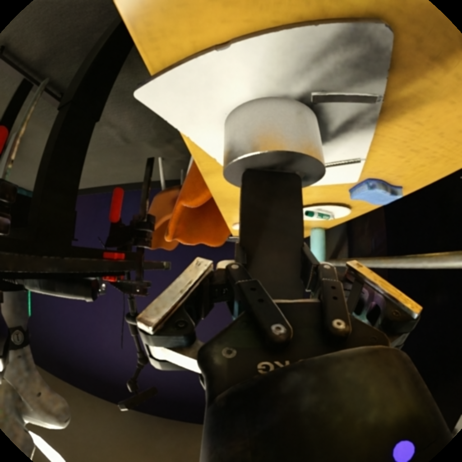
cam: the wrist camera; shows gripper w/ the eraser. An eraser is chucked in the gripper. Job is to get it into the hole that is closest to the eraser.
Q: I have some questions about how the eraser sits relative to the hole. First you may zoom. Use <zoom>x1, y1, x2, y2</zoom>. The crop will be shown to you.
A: <zoom>170, 120, 390, 340</zoom>
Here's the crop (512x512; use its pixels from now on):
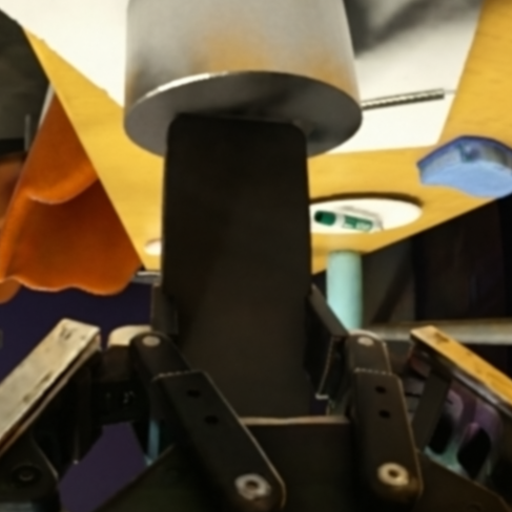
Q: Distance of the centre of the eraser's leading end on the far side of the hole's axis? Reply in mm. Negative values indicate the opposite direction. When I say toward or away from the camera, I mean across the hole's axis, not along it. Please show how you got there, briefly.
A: Leading end at (232,132), hole at (243,130)
Gap along the axis ≈ 2.1 mm
Pushed straight in, it lands at (231,127)
Its miss has a component of 4.1 px nearer to the camera
Scale that way ≈ 0.98 px/mm
Offset = 4.1 / 0.98 = 4.2 mm
=> -4.2
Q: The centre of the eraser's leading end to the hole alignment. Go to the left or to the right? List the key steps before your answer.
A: Leading end at (232,132), hole at (243,130)
Gap along the axis ≈ 2.1 mm
Pushed straight in, it lands at (231,127)
Its miss has a component of 11.6 px to the left
Scale that way ≈ 2.54 px/mm
Offset = 11.6 / 2.54 = 4.6 mm
=> Right
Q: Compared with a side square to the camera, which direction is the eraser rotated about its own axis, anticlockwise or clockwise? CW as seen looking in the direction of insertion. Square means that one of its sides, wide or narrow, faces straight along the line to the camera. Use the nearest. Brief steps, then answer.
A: Across its leading end, its midline runs from (172,128) to (289,136)
Square to the camera, that would run from (172,133) to (291,131)
So it's rolled about 11° clockwise
=> Clockwise
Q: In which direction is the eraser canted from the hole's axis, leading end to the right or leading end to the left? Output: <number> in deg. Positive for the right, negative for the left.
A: 1
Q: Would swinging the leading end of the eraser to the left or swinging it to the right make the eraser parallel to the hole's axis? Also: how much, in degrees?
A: Left, 1°
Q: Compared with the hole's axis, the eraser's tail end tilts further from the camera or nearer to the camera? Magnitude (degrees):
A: Nearer, 2°
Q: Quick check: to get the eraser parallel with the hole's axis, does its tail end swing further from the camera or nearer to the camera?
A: Further
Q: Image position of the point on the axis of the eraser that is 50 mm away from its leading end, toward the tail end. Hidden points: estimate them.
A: (233,259)
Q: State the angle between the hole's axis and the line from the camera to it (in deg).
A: 67°
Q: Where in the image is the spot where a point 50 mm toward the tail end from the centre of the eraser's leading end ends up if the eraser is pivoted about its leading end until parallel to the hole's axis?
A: (235,260)
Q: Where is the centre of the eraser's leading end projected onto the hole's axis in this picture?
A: (243,135)
